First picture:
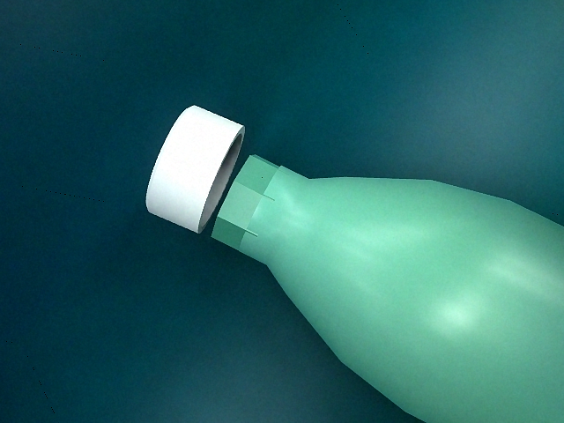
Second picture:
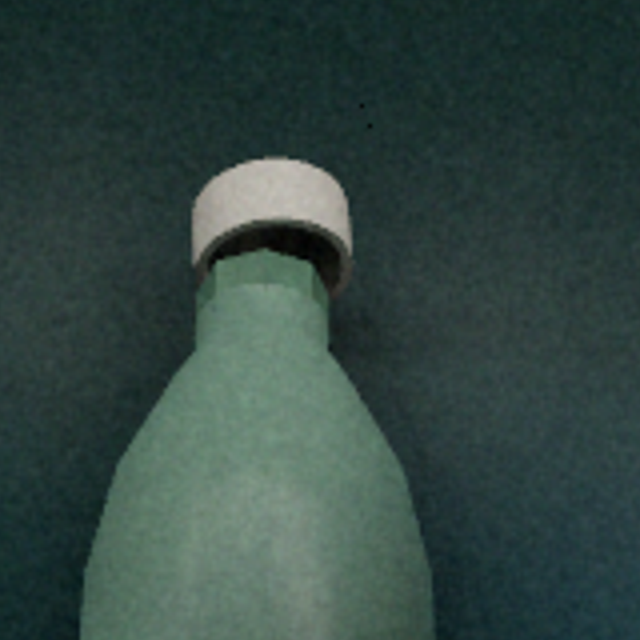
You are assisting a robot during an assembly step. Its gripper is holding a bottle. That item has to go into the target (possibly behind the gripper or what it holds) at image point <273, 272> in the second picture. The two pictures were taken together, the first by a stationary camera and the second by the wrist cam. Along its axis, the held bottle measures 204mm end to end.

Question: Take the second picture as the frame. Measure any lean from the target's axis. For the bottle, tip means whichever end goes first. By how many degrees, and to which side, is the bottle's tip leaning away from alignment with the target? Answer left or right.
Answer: 4 degrees, right
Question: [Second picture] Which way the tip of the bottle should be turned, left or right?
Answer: It should be turned to the left.
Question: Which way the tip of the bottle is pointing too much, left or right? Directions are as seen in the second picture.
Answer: It points too much to the right.
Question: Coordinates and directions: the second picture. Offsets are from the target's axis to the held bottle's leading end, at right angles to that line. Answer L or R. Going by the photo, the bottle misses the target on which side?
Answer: L
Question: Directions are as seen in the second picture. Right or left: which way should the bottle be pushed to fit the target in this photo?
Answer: It should be pushed to the right.
